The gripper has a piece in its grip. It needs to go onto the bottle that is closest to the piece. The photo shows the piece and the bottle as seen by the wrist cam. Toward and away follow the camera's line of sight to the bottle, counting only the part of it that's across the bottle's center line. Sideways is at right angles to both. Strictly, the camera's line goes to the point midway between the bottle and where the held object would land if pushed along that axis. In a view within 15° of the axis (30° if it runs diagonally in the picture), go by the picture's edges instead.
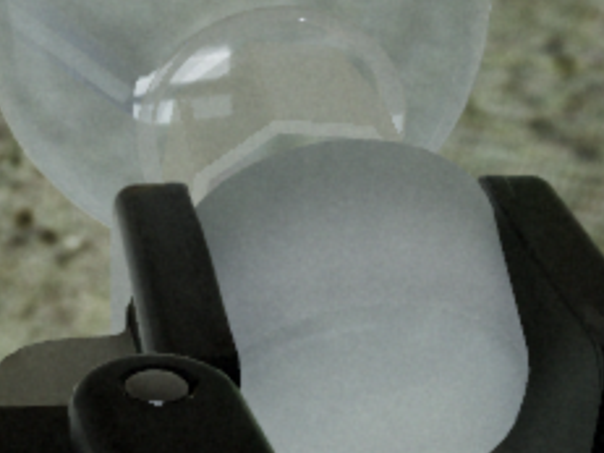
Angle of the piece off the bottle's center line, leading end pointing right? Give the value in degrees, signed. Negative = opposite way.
5
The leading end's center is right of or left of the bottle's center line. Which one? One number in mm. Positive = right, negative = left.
1.9
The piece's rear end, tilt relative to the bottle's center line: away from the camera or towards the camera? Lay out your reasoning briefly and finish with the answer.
If it were straight, the piece would be seen about 35° from end-on
It's seen about 49° from end-on
Its rear end leans 49 - 35 = 14° away from the camera, so its leading end points towards the camera
Answer: Away
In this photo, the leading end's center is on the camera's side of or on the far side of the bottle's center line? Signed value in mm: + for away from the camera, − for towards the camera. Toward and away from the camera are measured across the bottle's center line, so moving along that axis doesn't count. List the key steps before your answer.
Leading end at (330, 251), bottle at (300, 223)
Gap along the axis ≈ 10.0 mm
Pushed straight on, it lands at (312, 193)
Its miss has a component of 24.9 px towards the camera
Scale that way ≈ 8.67 px/mm
Offset = 24.9 / 8.67 = 2.9 mm
Answer: -2.9
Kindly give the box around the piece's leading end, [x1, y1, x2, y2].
[171, 137, 493, 349]
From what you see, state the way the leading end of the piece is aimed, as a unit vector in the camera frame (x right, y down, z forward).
[0.00, -0.77, 0.64]
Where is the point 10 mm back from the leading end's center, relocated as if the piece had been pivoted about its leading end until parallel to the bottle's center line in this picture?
(351, 314)
